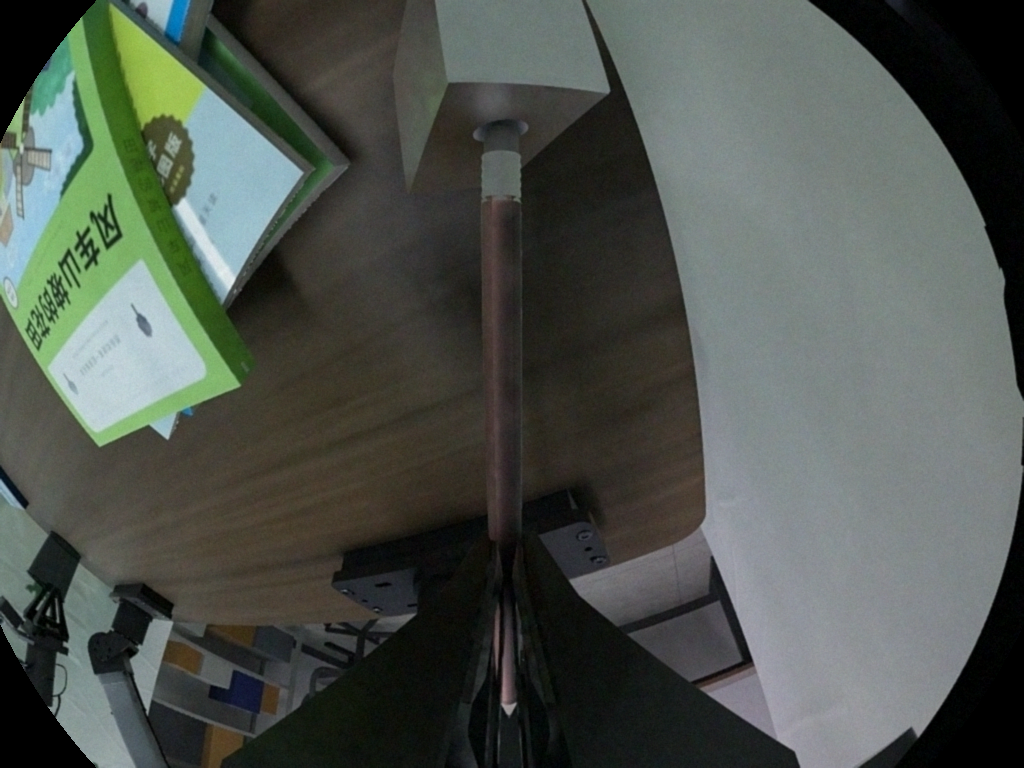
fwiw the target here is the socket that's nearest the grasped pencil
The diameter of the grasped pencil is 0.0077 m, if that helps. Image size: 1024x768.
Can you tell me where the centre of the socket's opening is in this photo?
(500, 131)
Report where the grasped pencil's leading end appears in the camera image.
(501, 130)
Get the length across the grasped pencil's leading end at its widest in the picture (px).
35
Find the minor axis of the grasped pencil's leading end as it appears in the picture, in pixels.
13
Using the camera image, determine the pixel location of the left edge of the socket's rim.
(473, 136)
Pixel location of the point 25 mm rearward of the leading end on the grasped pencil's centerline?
(501, 248)
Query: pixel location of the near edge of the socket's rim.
(498, 120)
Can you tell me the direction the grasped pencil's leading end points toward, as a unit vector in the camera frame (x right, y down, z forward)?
[-0.01, -0.97, -0.24]
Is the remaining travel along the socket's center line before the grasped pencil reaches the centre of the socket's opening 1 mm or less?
Yes
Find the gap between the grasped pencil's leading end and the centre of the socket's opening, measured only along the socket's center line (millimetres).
1
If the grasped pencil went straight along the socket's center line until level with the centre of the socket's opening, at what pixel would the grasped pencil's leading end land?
(500, 127)
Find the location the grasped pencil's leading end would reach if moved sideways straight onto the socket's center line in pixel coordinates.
(501, 134)
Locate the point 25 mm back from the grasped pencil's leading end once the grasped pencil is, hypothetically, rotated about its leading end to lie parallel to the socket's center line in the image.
(521, 246)
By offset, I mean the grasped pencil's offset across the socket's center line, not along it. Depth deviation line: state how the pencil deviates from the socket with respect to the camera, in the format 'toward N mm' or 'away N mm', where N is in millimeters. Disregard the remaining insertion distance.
toward 2 mm
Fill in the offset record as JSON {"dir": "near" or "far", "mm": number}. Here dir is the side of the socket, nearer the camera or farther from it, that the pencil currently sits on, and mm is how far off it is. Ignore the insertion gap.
{"dir": "near", "mm": 2}
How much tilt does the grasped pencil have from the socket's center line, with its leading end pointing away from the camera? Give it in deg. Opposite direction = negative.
-1
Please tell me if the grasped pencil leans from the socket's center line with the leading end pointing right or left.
Right
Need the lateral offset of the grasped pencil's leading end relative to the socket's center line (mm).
2
